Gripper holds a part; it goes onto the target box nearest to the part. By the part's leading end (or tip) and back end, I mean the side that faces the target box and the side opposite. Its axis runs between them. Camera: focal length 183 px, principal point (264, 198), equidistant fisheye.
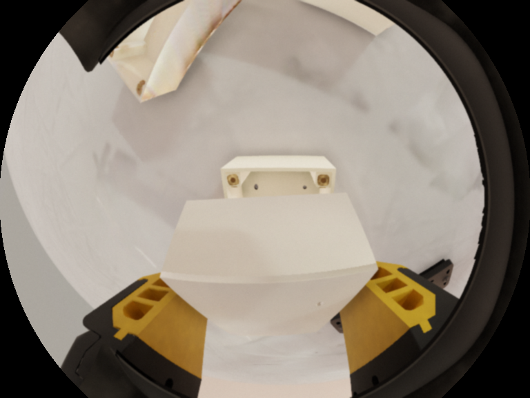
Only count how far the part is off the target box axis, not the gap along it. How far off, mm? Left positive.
3.3 mm
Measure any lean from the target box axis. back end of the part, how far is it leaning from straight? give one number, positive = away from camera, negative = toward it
+13°
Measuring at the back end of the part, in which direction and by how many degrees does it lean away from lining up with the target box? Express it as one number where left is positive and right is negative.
-8°
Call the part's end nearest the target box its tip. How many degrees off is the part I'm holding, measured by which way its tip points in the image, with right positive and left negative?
-8°
